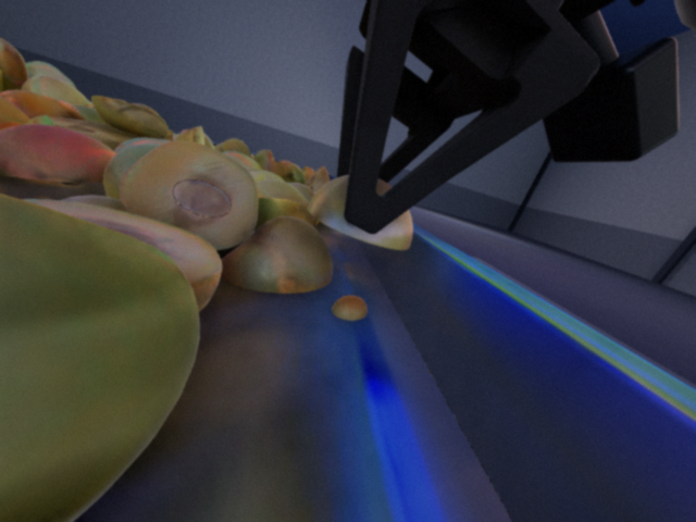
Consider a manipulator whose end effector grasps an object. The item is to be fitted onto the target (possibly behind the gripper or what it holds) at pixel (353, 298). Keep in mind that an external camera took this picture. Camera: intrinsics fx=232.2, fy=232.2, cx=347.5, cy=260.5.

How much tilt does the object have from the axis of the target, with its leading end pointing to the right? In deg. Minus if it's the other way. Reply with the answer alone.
-4.5

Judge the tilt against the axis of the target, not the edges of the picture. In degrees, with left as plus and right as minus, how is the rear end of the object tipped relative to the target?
-4.5°

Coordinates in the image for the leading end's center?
[358, 227]

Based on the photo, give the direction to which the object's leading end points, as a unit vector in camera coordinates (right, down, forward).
[-0.34, 0.88, 0.33]

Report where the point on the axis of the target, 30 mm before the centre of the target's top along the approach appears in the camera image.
[369, 250]

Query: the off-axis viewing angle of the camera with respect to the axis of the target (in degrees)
61.4

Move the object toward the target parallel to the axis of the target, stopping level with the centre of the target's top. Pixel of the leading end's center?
[339, 292]

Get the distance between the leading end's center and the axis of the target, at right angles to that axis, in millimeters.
9.2
